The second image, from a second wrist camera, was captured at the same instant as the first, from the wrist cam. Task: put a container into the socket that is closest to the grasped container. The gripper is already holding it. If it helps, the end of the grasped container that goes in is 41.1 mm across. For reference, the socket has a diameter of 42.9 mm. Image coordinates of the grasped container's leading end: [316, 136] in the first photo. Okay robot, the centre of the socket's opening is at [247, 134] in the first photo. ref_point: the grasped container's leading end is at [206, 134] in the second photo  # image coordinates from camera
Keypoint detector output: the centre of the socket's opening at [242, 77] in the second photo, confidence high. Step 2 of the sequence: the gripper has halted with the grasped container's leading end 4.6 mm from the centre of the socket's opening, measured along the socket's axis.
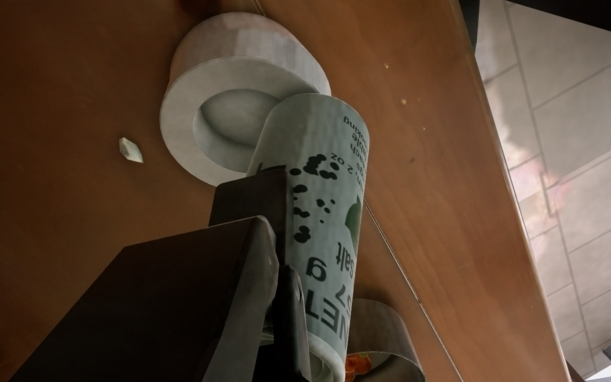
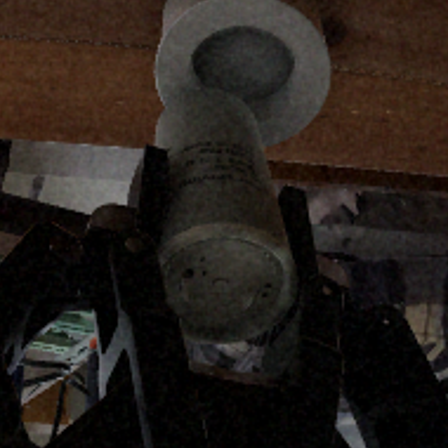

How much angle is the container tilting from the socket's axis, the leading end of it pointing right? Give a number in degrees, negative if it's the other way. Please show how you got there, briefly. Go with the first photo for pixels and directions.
Leading end at [316, 136]
50 mm back along its center line: [293, 233]
If it were straight, that would be at [318, 237]
The difference has a component of 25.6 px left
At about 3.16 px/mm, that's 25.6 / 3.16 = 8.1 mm
Its tail end leans asin(8.1 / 50) = 9° that way, so its leading end points right
=> 9
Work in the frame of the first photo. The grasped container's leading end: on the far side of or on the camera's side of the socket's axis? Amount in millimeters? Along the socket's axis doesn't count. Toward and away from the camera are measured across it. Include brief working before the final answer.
The first photo: leading end at [316, 136], socket at [247, 134]
The second photo: leading end at [206, 134], socket at [242, 77]
Let g be the gap along the axis, d the offset away from the first photo's camera, and s the offset to the right in the first photo
s ≈ 27.2 mm
In the first photo it looks -2.9 mm out along the axis: 0.64 g + 0.77 d - 0.08 s = -2.9
In the second photo it looks 23.2 mm out along the axis: 0.46 g - 0.57 d + 0.68 s = 23.2
Solving: g = 4.5 mm, d = -4.7 mm
=> 4.7 mm to the camera's side
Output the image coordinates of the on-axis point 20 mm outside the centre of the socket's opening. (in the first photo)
[242, 168]
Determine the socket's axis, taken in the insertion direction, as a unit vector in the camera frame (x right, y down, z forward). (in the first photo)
[0.00, -0.71, 0.70]
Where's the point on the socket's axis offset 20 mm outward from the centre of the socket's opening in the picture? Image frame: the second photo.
[242, 102]
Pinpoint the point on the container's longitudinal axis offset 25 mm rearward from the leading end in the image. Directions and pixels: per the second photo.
[209, 164]
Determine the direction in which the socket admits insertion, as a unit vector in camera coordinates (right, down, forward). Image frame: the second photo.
[0.09, -0.62, 0.78]
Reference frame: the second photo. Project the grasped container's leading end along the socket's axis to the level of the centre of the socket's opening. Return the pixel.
[207, 127]
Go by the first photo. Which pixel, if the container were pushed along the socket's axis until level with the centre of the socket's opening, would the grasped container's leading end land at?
[316, 129]
